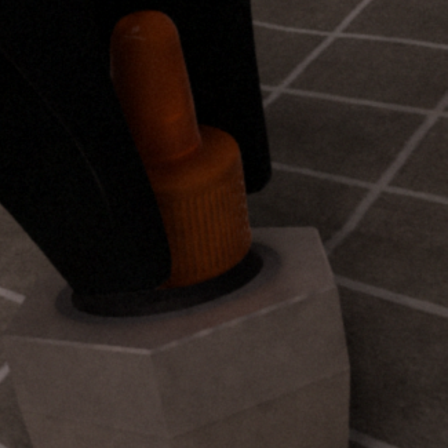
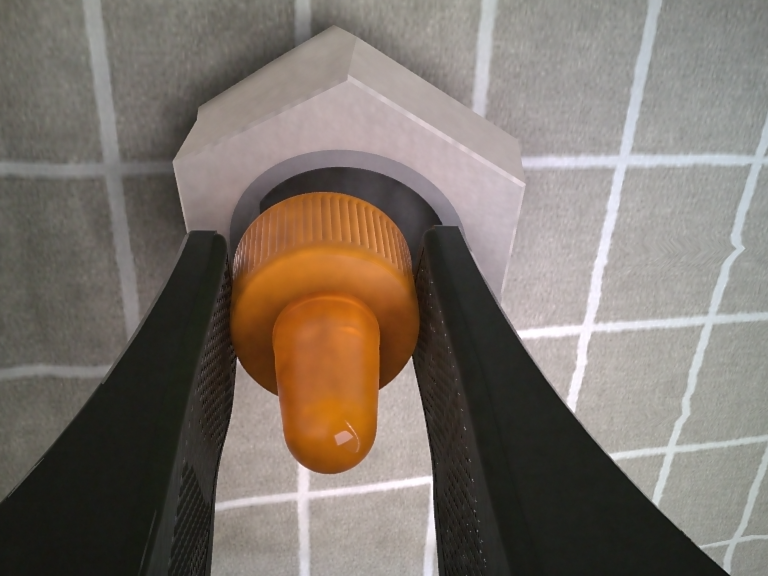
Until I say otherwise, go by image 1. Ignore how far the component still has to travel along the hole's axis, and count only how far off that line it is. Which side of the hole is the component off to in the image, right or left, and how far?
Right, 2 mm

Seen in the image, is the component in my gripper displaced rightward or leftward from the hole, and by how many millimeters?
Rightward, 2 mm

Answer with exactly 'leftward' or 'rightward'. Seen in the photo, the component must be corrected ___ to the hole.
leftward

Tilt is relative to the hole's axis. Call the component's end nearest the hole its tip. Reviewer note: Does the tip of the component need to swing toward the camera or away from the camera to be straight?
The tip needs to swing 15° toward the camera.

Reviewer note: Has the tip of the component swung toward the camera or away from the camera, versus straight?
The tip has swung 15° away from the camera.

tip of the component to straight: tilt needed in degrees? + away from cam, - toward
-15°

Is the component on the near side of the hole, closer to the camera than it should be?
No

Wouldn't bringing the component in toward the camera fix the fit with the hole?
Yes

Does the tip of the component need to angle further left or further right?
Further right

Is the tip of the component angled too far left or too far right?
Too far left
